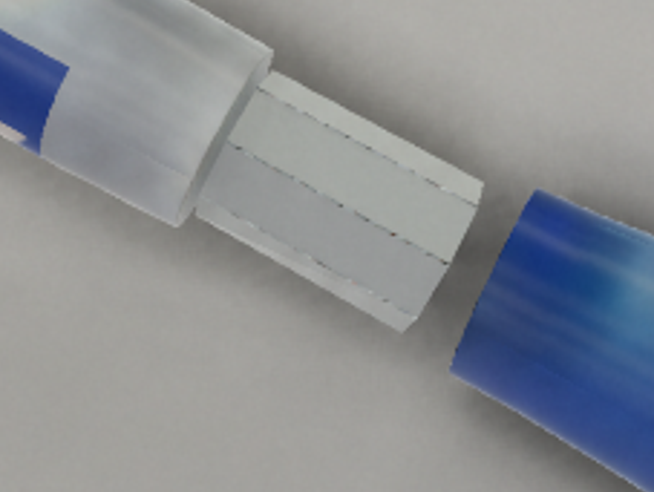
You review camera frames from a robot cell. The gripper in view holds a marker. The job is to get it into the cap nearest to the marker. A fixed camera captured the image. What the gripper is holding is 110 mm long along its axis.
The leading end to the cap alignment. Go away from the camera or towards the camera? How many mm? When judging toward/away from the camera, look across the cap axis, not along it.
Can't tell exactly from this view: somewhere between 10.0 mm towards and 9.0 mm away. A closer look or another angle would help.

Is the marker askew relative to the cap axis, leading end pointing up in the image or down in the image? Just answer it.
Down

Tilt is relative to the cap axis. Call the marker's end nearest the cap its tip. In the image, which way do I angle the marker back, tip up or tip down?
Tip up

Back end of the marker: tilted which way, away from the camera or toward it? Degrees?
Toward the camera, 11°

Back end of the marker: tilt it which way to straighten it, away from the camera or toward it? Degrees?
Away from the camera, 11°

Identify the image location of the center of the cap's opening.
(493, 280)

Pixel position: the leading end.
(443, 257)

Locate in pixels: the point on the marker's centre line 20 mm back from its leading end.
(212, 131)

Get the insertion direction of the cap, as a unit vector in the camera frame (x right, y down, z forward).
[0.84, 0.40, -0.37]

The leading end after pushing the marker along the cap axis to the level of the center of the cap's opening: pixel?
(491, 281)

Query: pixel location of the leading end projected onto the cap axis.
(446, 256)
